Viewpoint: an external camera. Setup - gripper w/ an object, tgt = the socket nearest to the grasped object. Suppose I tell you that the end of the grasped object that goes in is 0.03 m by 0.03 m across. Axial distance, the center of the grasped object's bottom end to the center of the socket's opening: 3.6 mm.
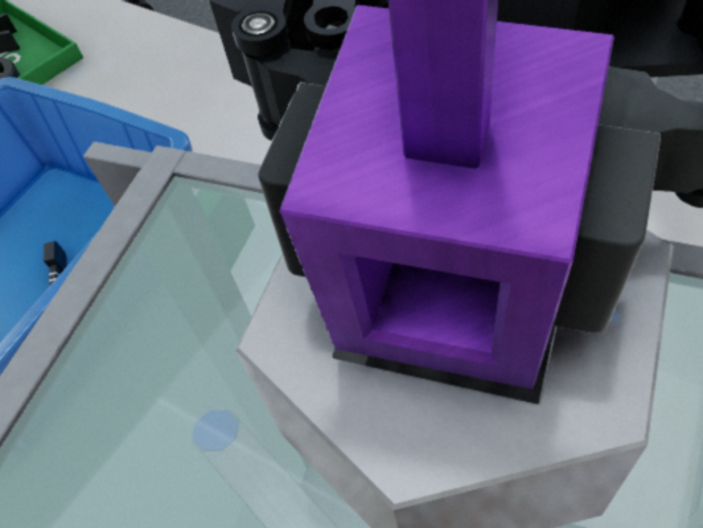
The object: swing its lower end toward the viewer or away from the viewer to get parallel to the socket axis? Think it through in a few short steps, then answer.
If it were straight, the object would be seen about 37° from end-on
It's seen about 30° from end-on
Its rear end leans 37 - 30 = 7° toward the viewer, so its lower end points away from the viewer
Final answer: Toward
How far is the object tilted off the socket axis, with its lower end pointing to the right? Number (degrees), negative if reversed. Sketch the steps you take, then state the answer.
Lower end at (453, 281)
30 mm back along its center line: (453, 145)
If it were straight, that would be at (453, 120)
The difference has a component of 0.0 px to the left
At about 8.85 px/mm, that's 0.0 / 8.85 = 0.0 mm
Its rear end leans asin(0.0 / 30) = 0° that way
Final answer: 0
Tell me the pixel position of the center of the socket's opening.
(458, 295)
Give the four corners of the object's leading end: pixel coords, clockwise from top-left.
(384, 188), (566, 217), (533, 390), (333, 349)
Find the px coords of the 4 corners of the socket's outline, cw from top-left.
(391, 205), (576, 236), (539, 404), (331, 358)
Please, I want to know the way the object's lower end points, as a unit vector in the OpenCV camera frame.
[0.07, 0.37, 0.93]
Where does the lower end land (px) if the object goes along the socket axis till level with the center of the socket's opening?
(453, 295)
